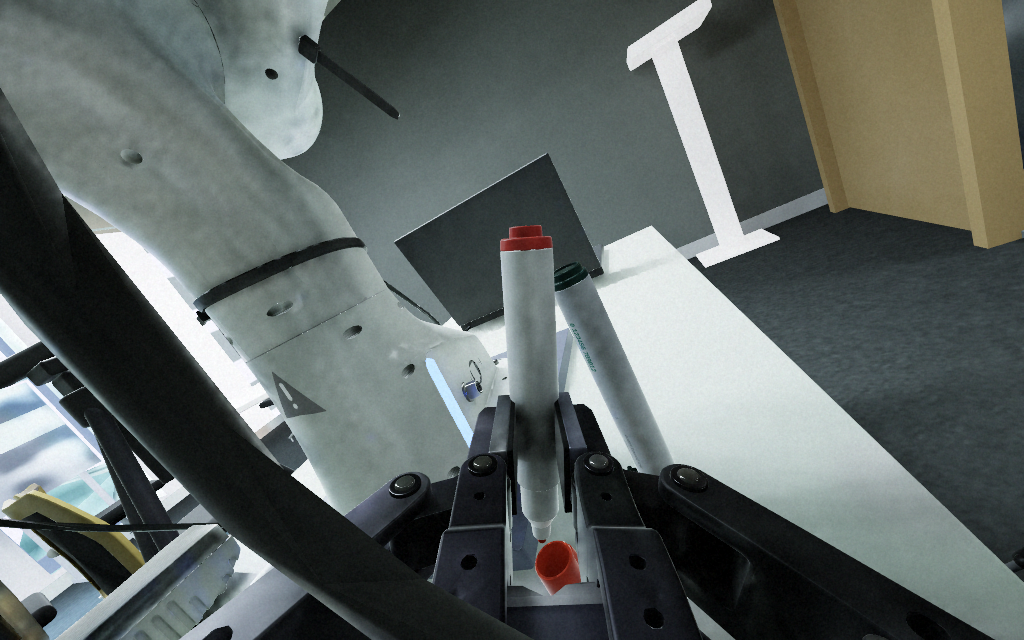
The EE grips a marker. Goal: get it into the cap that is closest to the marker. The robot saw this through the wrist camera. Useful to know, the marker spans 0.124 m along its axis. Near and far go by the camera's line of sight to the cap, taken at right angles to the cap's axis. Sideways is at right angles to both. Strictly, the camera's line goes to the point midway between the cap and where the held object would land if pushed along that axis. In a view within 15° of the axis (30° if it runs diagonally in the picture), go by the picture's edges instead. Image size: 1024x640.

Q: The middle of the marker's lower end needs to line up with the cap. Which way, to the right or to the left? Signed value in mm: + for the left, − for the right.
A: 0
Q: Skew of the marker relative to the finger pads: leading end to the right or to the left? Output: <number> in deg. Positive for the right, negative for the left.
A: 0
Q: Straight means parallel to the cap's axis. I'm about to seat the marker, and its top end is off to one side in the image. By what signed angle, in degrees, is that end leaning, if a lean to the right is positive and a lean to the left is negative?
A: 23°
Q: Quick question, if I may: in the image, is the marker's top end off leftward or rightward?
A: It is off 23° rightward.
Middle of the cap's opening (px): (553, 559)
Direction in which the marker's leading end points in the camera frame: [0.06, 0.97, 0.22]
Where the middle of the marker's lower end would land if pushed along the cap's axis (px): (553, 559)
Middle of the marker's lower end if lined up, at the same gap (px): (542, 541)
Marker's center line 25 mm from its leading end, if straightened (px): (513, 496)
